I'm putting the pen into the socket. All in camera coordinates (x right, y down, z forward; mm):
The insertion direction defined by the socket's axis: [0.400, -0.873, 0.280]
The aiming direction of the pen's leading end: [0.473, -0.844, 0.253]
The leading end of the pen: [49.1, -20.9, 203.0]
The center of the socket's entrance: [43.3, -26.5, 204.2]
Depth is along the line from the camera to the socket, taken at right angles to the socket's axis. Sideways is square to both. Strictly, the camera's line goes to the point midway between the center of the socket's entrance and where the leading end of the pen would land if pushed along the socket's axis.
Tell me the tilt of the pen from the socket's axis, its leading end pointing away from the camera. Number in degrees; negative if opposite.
-1
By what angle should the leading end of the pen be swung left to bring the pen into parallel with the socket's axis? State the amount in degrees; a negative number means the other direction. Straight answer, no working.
5
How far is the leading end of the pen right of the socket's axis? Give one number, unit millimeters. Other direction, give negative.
7.6
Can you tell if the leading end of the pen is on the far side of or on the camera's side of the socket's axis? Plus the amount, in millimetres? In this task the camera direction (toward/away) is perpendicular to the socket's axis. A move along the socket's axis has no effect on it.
far side, 0.9 mm
